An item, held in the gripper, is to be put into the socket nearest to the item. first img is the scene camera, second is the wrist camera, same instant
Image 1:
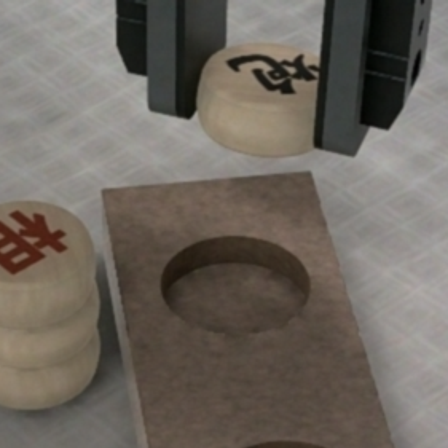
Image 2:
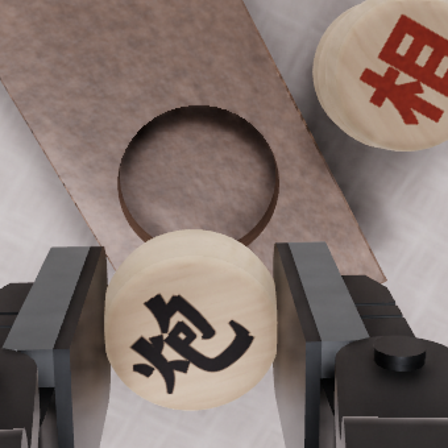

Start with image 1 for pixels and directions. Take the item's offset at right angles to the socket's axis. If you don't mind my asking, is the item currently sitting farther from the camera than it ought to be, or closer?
farther

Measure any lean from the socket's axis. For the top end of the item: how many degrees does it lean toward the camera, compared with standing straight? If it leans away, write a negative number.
-7°

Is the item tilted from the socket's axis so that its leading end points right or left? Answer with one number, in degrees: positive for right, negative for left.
-3
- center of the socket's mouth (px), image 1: (235, 284)
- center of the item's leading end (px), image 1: (265, 126)
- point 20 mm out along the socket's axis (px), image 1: (237, 196)
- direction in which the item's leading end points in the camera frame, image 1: [-0.07, 0.82, 0.56]
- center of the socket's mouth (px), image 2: (199, 185)
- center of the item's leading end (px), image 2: (192, 301)
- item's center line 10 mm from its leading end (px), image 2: (192, 337)
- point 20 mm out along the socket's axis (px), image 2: (201, 216)
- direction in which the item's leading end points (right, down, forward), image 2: [-0.09, -0.38, 0.92]
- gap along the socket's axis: 28.1 mm
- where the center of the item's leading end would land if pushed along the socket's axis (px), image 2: (190, 244)
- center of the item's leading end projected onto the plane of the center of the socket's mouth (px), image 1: (261, 251)

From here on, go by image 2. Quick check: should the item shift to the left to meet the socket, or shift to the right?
It should shift to the right.
